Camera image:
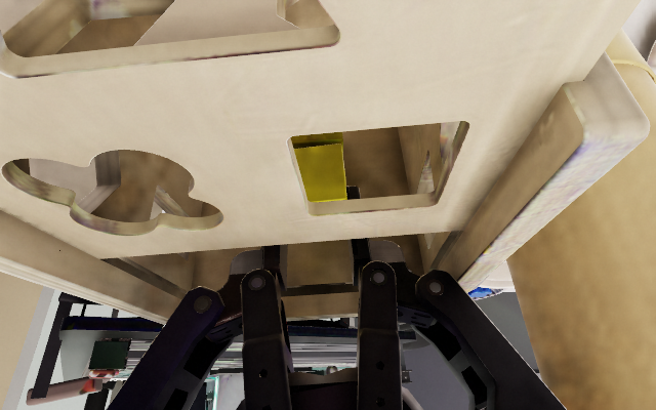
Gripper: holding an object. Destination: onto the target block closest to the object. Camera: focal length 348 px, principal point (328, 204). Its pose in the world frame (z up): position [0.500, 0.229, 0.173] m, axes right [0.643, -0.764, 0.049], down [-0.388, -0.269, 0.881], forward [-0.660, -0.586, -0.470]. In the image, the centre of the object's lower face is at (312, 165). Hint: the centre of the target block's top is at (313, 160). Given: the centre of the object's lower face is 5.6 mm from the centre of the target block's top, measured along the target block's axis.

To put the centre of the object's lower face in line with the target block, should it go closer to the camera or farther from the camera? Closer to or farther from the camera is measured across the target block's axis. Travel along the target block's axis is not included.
Farther

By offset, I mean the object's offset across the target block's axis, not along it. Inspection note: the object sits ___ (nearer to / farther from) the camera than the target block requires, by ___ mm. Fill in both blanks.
Nearer to, 4.0 mm

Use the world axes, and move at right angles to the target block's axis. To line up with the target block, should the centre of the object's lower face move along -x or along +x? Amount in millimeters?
-x, 3.0 mm

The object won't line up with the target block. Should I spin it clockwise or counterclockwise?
Spin it 6° clockwise.

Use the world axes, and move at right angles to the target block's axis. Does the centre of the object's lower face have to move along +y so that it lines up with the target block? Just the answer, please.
No

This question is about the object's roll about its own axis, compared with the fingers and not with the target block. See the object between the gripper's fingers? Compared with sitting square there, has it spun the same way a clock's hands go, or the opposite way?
It has spun the opposite way to a clock's hands, by 6°.

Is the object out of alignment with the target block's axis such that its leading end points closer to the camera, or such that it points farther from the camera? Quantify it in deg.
Farther, 1°

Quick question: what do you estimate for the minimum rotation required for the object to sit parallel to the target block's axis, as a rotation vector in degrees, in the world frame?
[0, -1, 0]

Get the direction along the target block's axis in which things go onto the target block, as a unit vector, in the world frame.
[0.00, 0.00, -1.00]

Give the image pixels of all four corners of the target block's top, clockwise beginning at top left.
(278, 143), (343, 140), (342, 175), (286, 178)

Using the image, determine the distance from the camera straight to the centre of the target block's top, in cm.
17.1 cm

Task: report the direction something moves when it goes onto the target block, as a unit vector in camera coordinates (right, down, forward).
[-0.05, -0.88, 0.47]

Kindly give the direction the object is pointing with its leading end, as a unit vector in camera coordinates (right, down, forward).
[-0.06, -0.88, 0.48]

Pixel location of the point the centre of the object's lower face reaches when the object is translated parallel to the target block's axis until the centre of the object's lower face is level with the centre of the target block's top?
(312, 155)
